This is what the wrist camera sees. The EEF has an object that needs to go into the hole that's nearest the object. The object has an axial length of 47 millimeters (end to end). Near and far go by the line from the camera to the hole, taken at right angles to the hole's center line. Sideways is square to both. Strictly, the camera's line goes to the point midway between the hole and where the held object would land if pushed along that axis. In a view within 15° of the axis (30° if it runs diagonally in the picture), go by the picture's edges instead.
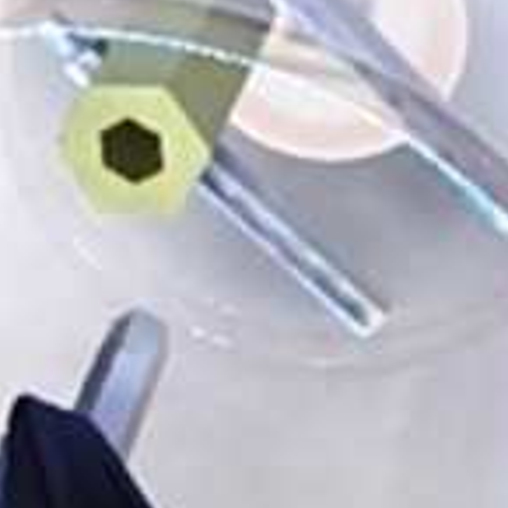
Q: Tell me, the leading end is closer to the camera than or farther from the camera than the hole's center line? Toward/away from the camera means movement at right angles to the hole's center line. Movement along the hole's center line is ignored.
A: Farther

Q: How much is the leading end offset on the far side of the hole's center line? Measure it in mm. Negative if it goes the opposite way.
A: 9.6
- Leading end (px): (140, 335)
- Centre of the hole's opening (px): (131, 151)
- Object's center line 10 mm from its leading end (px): (113, 402)
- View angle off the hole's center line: 29.5°
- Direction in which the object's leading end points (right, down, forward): [0.19, -0.32, 0.93]
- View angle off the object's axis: 35.2°
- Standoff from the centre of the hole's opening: 10.8 mm
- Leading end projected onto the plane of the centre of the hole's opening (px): (169, 273)
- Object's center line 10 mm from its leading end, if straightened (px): (111, 400)
